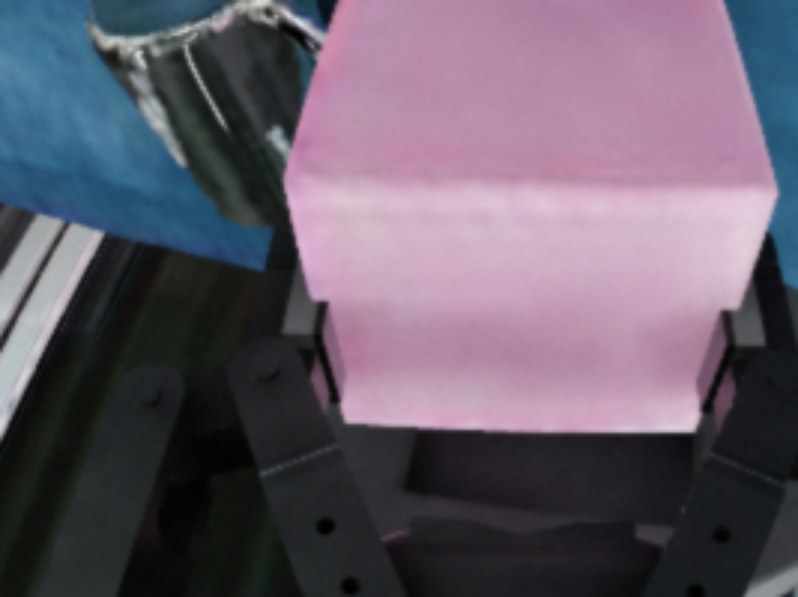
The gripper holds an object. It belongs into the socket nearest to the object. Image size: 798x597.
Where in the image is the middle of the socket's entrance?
x=563, y=385

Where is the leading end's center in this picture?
x=522, y=296

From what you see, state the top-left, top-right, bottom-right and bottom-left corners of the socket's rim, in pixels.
x=447, y=261, x=705, y=292, x=700, y=530, x=392, y=490

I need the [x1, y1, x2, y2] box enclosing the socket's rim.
[392, 261, 705, 530]

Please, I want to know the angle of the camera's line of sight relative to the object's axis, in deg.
38 degrees

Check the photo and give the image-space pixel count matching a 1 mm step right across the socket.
4.1

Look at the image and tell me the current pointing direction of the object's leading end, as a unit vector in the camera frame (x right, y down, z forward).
[-0.03, 0.68, 0.73]

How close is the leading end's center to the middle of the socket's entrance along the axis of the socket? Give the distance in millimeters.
30.8 mm

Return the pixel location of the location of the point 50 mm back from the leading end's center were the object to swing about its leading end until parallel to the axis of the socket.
x=530, y=125

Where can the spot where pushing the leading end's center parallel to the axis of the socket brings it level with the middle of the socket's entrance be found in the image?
x=518, y=370

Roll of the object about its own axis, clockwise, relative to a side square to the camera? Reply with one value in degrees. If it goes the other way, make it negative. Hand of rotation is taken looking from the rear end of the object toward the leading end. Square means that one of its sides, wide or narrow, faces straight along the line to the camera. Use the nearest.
-2

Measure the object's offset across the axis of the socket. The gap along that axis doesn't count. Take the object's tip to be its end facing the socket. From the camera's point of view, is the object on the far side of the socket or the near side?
The far side

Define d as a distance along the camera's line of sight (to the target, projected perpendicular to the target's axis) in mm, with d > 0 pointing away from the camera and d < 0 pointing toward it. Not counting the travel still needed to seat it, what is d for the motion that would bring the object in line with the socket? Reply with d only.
-3.2

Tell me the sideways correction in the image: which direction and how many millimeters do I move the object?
Right, 11.3 mm

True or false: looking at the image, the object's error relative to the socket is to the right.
False

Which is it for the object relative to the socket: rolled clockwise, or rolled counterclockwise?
counterclockwise

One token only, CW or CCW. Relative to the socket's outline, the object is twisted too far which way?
CCW

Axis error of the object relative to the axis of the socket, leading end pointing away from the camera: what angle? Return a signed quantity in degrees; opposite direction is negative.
0

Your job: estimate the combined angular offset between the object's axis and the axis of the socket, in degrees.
0 degrees
